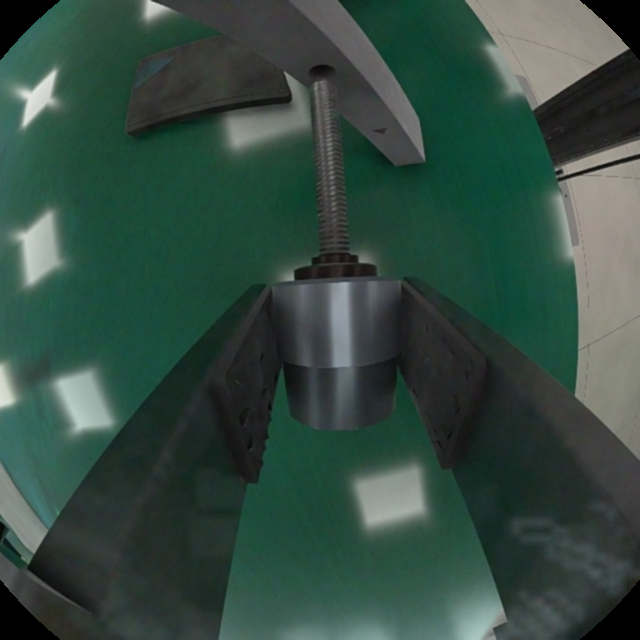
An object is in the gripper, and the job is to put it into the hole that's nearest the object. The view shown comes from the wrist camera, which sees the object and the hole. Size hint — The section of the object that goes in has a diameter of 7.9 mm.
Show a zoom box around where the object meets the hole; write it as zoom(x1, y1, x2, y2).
zoom(240, 10, 410, 180)
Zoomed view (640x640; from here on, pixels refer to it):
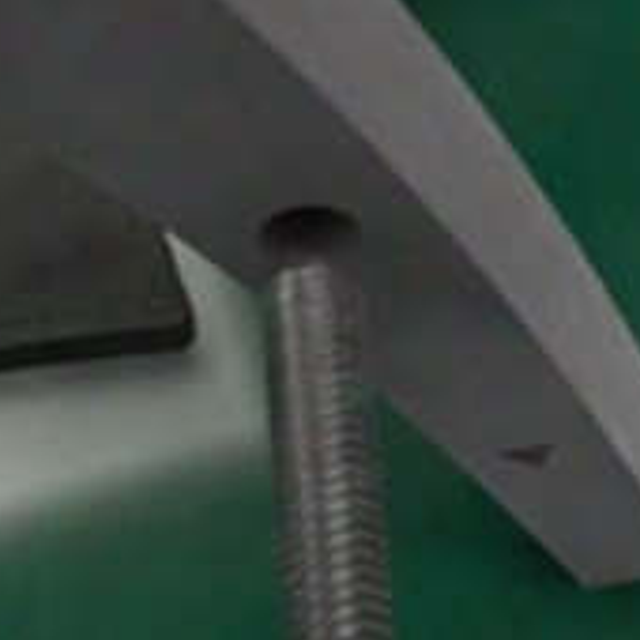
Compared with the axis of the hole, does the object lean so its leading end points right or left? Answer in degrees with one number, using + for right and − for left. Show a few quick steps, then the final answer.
Leading end at x=312, y=296
30 mm back along its center line: x=337, y=618
If it were straight, that would be at x=333, y=627
The difference has a component of 4.2 px right
At about 14.26 px/mm, that's 4.2 / 14.26 = 0.3 mm
Its back end leans asin(0.3 / 30) = 1° that way, so its leading end points left
Final answer: -1
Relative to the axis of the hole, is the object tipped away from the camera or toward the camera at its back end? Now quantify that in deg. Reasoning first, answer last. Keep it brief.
Leading end at x=312, y=296
30 mm back along its center line: x=337, y=618
If it were straight, that would be at x=333, y=627
The difference has a component of 8.0 px toward the camera
At about 4.42 px/mm, that's 8.0 / 4.42 = 1.8 mm
Its back end leans asin(1.8 / 30) = 3° that way, so its leading end points away from the camera
Final answer: Toward, 3°
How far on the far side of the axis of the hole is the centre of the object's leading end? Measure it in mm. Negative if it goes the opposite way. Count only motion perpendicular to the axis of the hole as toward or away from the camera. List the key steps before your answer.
Leading end at x=312, y=296, hole at x=309, y=235
Gap along the axis ≈ 9.6 mm
Pushed straight in, it lands at x=306, y=213
Its miss has a component of 22.4 px toward the camera
Scale that way ≈ 6.89 px/mm
Offset = 22.4 / 6.89 = 3.3 mm
Final answer: -3.3
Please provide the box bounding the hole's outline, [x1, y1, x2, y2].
[257, 204, 361, 263]
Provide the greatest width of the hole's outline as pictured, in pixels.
104 px
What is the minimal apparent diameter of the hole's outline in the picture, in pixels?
58 px
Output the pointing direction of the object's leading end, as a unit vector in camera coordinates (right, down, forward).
[-0.06, -0.99, -0.12]
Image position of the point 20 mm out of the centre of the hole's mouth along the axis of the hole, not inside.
x=322, y=418
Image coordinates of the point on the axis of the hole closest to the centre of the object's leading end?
x=315, y=317
